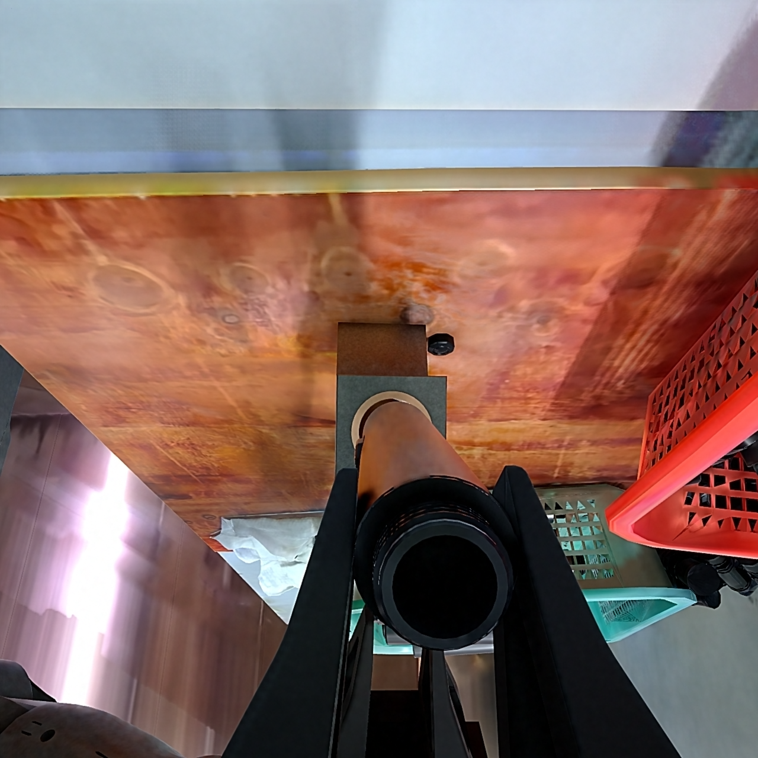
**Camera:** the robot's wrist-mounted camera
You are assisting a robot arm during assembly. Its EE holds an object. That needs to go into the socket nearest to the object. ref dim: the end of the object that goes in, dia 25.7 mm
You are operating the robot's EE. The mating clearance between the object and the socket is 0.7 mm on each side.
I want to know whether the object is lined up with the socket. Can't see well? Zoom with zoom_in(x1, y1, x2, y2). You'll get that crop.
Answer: zoom_in(320, 380, 450, 510)
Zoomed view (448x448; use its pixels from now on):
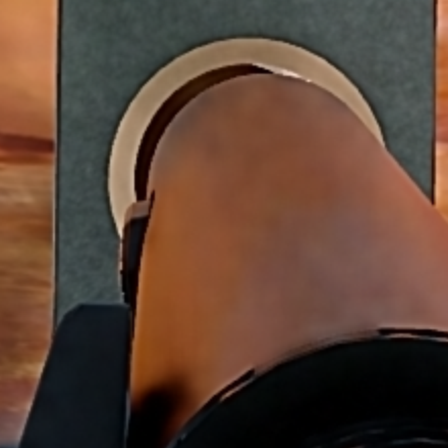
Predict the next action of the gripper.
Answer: Swing the object's back end 3° right and 4° toward the top of the picture, pivoting on its leading end. Then slide it straight in.
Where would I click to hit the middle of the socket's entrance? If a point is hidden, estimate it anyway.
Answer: (249, 179)
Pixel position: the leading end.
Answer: (266, 191)
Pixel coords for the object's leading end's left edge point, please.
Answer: (147, 191)
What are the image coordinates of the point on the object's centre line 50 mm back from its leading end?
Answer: (291, 271)
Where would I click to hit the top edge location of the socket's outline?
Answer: (249, 63)
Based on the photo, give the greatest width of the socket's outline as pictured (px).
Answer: 232 px
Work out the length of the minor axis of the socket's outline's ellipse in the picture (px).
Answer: 227 px
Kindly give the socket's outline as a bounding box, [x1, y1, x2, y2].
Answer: [134, 63, 363, 295]
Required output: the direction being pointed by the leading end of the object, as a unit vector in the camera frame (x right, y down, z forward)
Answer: [-0.01, -0.05, 1.00]
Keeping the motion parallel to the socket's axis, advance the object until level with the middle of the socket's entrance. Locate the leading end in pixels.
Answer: (248, 179)
